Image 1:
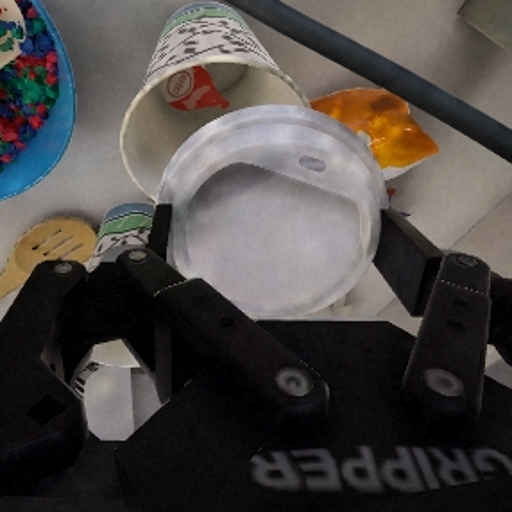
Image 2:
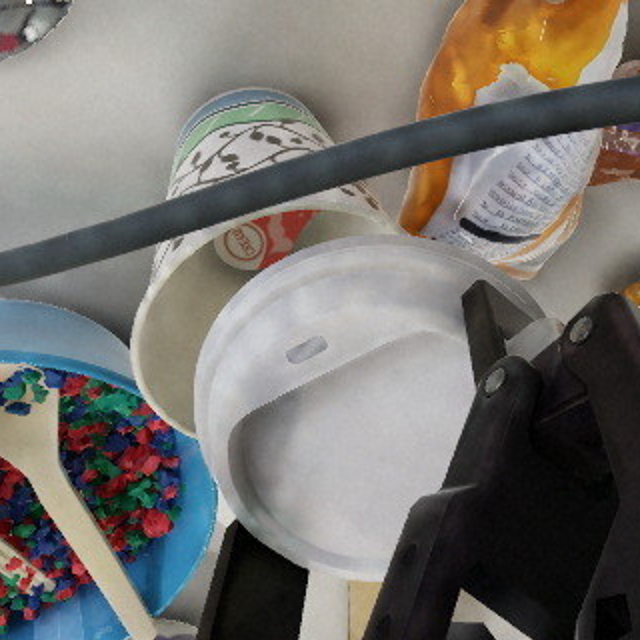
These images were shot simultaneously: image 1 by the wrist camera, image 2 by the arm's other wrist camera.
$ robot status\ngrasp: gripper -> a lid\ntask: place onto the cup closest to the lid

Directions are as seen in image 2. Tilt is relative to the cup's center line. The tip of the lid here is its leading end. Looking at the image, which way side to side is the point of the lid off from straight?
Right
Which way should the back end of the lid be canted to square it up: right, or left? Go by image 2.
It should be canted right.
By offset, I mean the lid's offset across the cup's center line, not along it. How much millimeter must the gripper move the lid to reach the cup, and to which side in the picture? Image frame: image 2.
17.0 mm to the left
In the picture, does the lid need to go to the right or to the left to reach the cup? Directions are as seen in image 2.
It needs to go to the left.
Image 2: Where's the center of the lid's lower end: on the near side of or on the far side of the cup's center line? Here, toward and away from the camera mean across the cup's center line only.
near side
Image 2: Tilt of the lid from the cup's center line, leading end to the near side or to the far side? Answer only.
far side
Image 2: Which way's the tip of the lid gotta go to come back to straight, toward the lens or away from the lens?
Toward
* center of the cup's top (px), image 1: (218, 149)
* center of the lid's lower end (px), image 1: (269, 218)
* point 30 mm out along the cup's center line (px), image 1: (224, 193)
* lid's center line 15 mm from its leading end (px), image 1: (273, 237)
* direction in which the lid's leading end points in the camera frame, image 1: [0.03, -0.42, 0.91]
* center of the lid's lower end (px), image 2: (382, 402)
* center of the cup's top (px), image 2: (294, 335)
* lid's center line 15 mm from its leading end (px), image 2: (381, 447)
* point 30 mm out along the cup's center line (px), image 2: (313, 413)
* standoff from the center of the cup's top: 40.0 mm
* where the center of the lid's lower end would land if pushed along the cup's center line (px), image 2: (346, 299)
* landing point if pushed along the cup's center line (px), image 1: (255, 158)
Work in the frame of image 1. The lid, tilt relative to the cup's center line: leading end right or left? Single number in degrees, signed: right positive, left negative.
+1
